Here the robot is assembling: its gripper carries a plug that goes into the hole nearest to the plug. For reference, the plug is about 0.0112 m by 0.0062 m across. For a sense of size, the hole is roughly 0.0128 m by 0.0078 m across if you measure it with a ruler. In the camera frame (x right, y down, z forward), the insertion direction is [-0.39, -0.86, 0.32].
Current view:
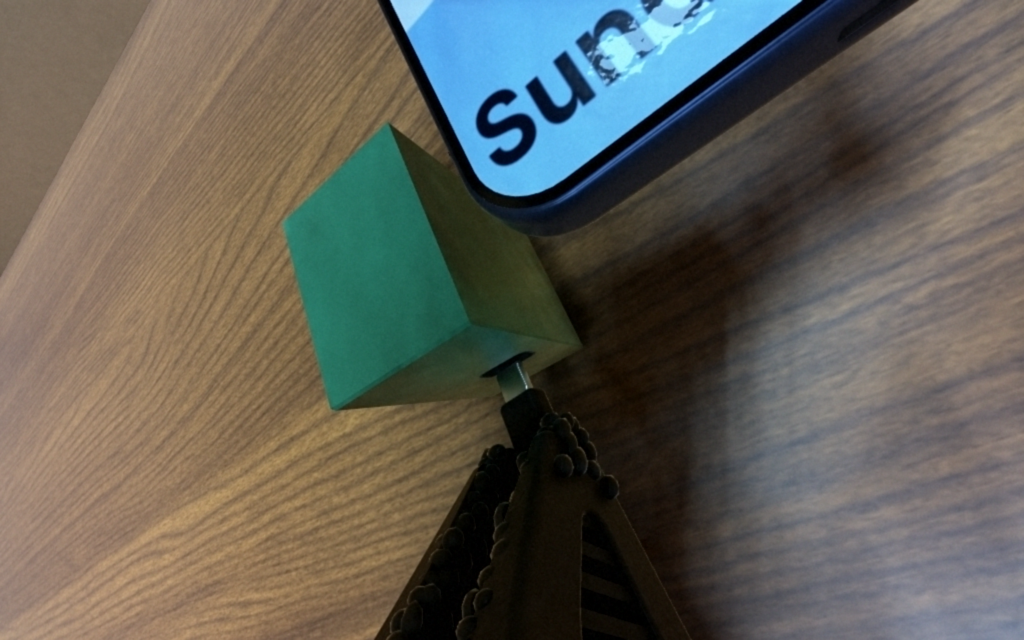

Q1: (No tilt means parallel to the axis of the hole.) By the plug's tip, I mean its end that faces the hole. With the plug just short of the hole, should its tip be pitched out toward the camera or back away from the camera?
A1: Out toward the camera

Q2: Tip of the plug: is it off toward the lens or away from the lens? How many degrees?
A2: Away from the lens, 5.8°

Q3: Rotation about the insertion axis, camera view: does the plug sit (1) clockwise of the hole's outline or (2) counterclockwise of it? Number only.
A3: 2

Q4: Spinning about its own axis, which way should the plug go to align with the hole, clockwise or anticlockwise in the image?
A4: It should go clockwise.

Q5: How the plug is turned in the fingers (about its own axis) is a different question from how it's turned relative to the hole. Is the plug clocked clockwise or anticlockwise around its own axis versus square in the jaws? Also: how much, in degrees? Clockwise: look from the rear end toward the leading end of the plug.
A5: Clockwise, 1.4 degrees

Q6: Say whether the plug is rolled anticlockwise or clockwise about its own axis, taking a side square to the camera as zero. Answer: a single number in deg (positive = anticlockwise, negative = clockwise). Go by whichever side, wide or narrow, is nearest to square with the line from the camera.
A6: 35.6

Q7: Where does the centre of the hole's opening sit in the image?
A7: x=507, y=364

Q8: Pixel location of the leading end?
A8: x=508, y=367

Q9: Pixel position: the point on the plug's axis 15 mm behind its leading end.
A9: x=532, y=426

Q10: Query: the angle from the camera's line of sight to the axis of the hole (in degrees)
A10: 76.8 degrees

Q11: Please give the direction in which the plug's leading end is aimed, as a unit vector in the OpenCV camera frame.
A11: [-0.37, -0.83, 0.42]

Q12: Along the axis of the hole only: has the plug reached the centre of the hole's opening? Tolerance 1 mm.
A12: Yes

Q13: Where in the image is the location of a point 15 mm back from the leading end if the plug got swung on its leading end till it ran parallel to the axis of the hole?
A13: x=533, y=427

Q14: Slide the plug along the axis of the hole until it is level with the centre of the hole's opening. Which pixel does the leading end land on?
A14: x=507, y=365

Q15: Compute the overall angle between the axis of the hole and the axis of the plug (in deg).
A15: 5.8 degrees
